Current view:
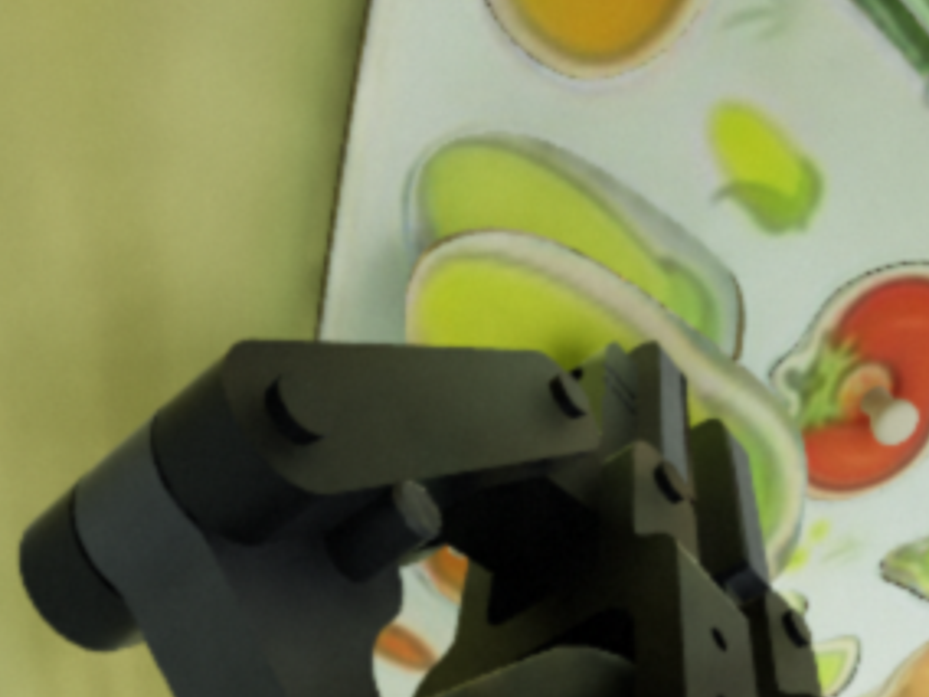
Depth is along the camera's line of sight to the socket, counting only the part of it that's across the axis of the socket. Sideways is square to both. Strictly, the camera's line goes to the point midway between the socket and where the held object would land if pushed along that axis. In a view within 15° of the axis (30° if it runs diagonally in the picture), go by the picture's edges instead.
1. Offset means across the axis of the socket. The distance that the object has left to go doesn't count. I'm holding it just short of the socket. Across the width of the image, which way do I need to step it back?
To the right.
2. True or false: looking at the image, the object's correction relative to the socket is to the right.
True
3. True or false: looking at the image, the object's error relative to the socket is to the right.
False
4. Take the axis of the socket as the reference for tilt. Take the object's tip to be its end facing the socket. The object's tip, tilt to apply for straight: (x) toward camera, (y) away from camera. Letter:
x
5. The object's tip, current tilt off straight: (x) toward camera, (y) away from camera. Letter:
y
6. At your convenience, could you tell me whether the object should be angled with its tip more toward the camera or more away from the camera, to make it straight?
Toward
